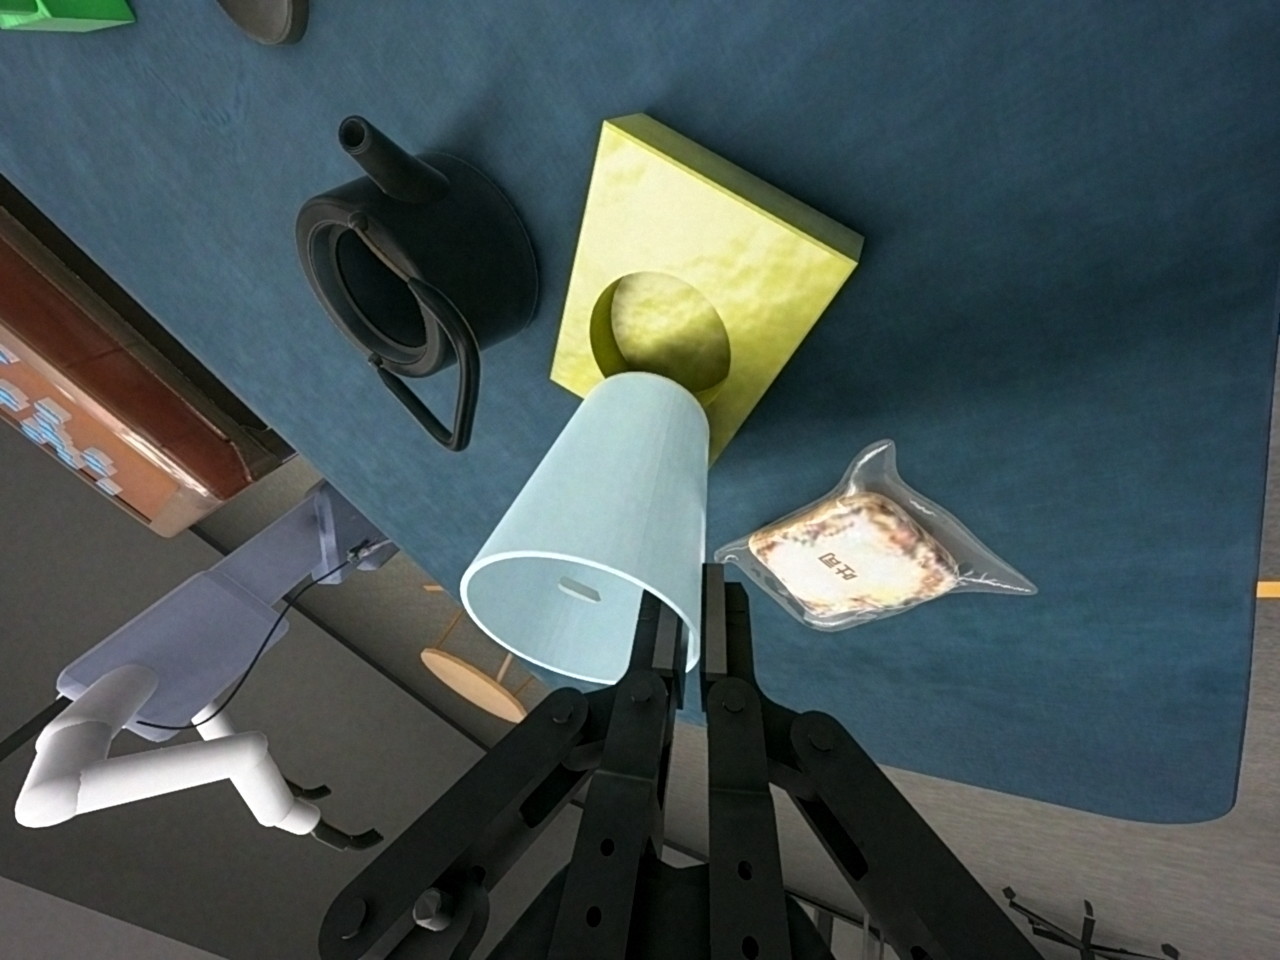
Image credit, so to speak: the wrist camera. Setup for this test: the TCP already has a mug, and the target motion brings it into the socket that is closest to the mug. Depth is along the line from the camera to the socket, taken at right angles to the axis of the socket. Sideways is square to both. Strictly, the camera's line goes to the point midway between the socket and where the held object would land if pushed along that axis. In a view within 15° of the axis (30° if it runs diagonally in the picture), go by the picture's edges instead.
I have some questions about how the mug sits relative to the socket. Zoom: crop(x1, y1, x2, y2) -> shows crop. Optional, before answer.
crop(310, 140, 950, 780)
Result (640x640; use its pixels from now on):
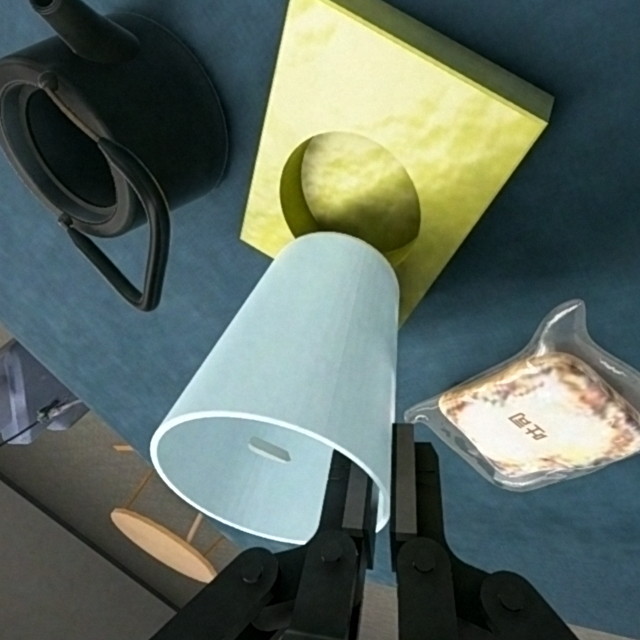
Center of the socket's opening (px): (346, 211)
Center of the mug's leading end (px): (333, 290)
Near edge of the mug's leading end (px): (370, 244)
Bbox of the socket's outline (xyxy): [279, 130, 420, 275]
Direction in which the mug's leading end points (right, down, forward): [0.20, -0.67, 0.71]
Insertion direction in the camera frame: [0.41, -0.63, 0.66]
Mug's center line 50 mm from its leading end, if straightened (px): (284, 358)
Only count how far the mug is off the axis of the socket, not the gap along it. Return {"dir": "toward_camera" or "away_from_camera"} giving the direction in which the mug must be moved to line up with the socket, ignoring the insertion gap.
{"dir": "toward_camera"}
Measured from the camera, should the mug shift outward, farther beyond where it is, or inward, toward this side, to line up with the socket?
Inward
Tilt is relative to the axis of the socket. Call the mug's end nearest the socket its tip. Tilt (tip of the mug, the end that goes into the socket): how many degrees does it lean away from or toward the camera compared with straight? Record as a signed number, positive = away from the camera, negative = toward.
7°
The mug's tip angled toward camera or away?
away
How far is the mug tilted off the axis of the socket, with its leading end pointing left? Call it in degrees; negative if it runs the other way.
+10
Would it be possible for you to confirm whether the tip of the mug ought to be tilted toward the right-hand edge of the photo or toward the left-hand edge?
It ought to be tilted toward the right-hand edge.
